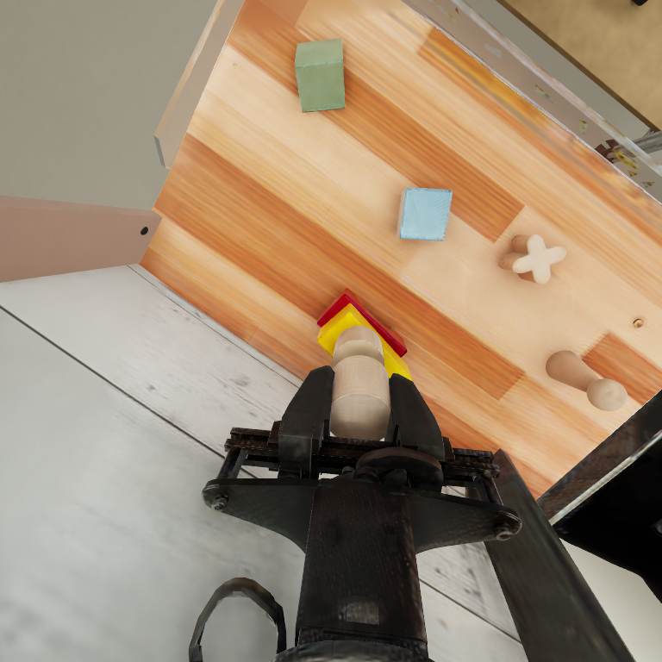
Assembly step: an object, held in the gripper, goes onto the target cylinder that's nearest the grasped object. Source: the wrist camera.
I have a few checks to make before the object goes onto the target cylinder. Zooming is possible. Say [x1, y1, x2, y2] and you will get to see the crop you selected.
[300, 320, 430, 450]
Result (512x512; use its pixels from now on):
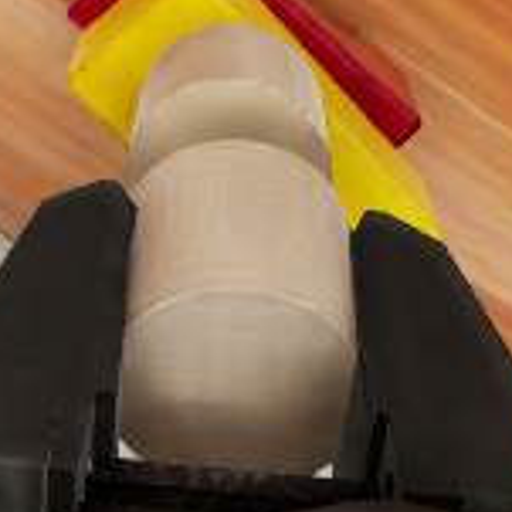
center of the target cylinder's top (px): x=228, y=177
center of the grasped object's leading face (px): x=233, y=235
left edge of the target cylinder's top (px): x=123, y=173
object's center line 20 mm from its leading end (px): x=234, y=336
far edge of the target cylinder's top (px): x=225, y=274
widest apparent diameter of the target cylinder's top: 209 px
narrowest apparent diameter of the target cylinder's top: 195 px
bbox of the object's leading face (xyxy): [120, 137, 349, 326]
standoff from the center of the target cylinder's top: 13.0 mm
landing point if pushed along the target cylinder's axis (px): x=234, y=196
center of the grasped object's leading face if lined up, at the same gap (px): x=226, y=215
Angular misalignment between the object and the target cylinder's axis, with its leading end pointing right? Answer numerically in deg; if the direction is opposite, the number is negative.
-1.1
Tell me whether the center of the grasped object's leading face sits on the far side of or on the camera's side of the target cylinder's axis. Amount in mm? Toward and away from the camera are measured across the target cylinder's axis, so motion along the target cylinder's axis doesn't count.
2.7 mm to the far side
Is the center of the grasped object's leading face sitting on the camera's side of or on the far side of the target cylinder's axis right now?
far side
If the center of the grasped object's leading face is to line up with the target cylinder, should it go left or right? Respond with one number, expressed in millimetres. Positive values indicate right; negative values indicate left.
-1.0
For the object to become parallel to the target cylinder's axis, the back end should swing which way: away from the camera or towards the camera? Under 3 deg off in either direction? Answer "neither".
towards
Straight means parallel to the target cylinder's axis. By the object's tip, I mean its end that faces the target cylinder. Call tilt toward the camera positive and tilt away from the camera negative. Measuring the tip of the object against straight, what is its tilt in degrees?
+11.3°
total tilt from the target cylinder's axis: 11.3 deg
